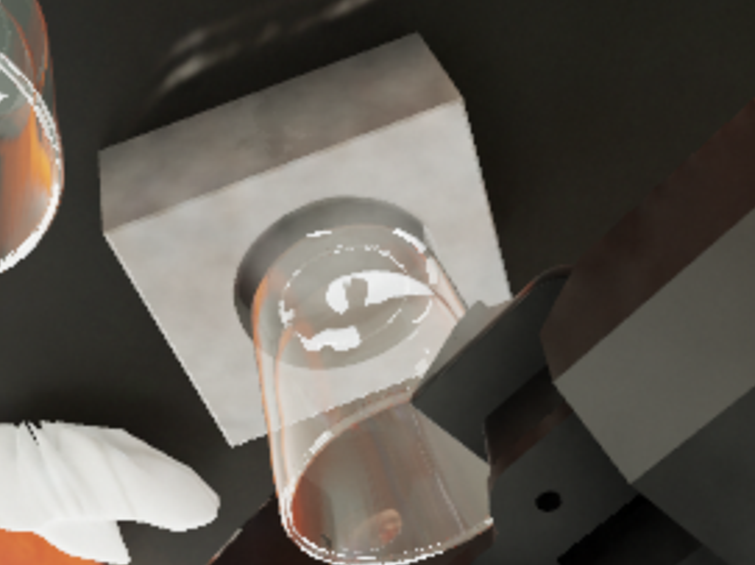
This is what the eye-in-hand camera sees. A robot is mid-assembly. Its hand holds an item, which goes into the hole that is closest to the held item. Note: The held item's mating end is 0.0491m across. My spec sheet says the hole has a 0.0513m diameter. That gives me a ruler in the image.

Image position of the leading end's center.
[344, 296]

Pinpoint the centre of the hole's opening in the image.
[338, 288]

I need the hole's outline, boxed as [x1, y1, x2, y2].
[233, 196, 440, 369]

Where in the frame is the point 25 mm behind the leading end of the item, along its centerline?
[373, 369]

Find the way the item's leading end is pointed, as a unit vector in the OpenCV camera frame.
[-0.31, -0.67, 0.67]

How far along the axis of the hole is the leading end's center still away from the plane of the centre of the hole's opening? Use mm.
4 mm

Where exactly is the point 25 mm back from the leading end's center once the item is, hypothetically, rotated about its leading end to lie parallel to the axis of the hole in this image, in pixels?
[368, 363]

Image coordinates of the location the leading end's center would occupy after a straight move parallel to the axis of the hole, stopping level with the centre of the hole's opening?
[340, 286]

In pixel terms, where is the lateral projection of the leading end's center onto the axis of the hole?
[342, 298]

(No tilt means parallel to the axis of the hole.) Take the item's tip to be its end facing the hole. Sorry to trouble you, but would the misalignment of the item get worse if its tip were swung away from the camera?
No

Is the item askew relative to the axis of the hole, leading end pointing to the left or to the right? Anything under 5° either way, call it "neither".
neither

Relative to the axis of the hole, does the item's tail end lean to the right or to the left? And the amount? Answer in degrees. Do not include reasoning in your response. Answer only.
1.4° right
